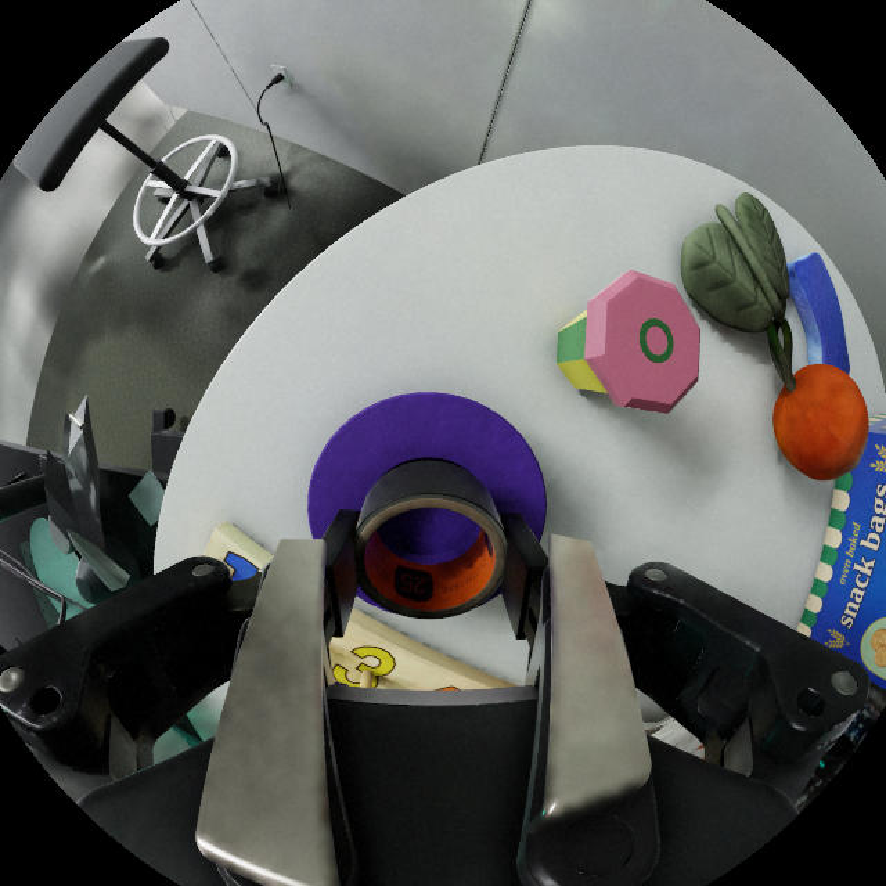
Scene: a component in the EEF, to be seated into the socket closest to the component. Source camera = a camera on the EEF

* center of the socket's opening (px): [427, 518]
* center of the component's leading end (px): [428, 521]
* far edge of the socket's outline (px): [431, 573]
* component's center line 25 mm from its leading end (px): [428, 563]
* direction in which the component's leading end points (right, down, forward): [-0.04, -0.29, 0.96]
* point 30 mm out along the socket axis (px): [429, 552]
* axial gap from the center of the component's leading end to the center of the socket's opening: 9.9 mm
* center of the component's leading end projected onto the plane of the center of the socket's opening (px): [428, 512]
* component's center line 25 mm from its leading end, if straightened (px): [430, 552]
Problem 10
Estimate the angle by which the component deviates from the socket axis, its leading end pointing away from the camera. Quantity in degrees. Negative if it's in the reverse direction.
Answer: -8.4
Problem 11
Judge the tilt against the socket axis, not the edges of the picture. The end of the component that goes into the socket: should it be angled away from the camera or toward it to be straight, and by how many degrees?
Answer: Away from the camera, 8.4°
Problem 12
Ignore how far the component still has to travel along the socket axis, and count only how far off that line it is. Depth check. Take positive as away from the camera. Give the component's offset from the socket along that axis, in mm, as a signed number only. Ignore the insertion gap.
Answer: -2.4
